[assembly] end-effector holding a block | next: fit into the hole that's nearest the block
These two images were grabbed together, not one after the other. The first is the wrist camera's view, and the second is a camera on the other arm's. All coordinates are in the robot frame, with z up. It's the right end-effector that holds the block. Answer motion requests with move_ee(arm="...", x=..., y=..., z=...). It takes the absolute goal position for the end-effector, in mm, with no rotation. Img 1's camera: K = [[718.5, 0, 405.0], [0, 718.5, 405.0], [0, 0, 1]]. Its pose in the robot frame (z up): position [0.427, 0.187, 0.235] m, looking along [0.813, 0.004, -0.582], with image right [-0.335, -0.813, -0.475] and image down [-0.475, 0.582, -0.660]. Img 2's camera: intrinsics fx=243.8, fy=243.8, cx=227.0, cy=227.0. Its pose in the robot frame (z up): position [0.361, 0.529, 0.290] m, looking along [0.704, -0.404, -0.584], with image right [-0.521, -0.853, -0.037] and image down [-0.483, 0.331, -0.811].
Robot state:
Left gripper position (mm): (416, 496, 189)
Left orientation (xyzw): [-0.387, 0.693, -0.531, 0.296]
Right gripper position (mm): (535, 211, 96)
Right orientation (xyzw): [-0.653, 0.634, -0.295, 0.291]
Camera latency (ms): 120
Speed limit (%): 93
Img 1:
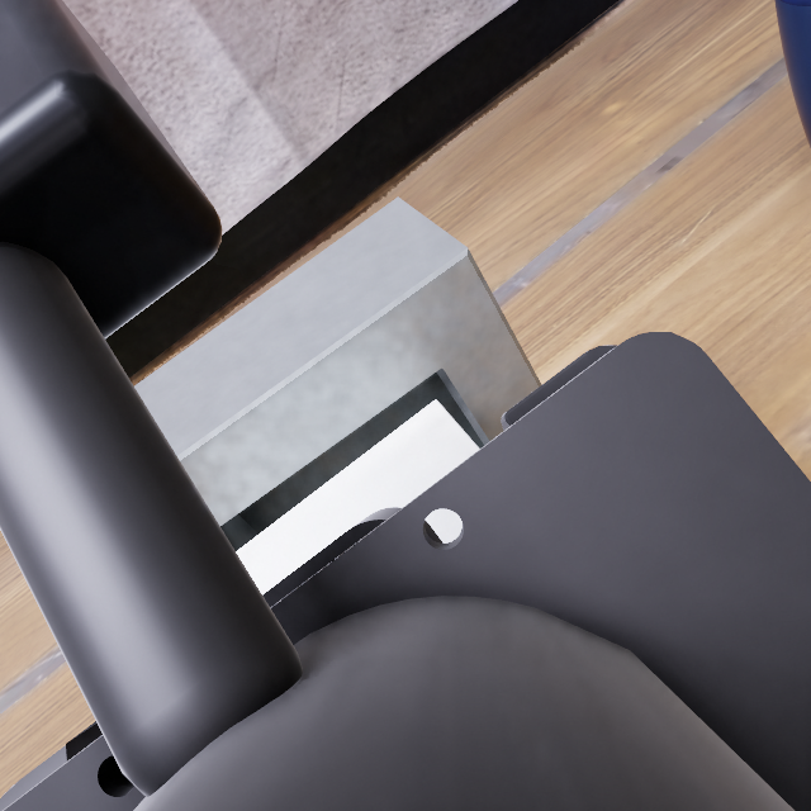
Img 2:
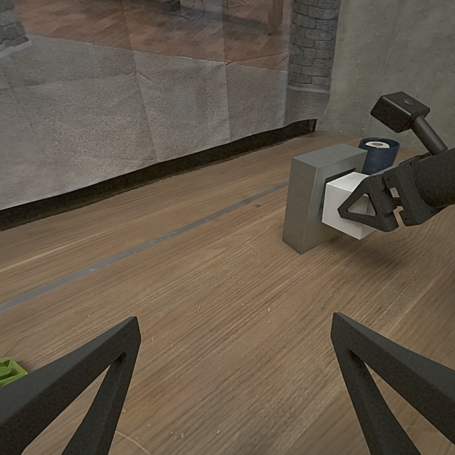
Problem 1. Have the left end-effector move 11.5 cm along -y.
move_ee(arm="left", x=416, y=381, z=189)
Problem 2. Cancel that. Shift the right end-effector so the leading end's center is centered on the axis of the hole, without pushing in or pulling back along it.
move_ee(arm="right", x=535, y=209, z=99)
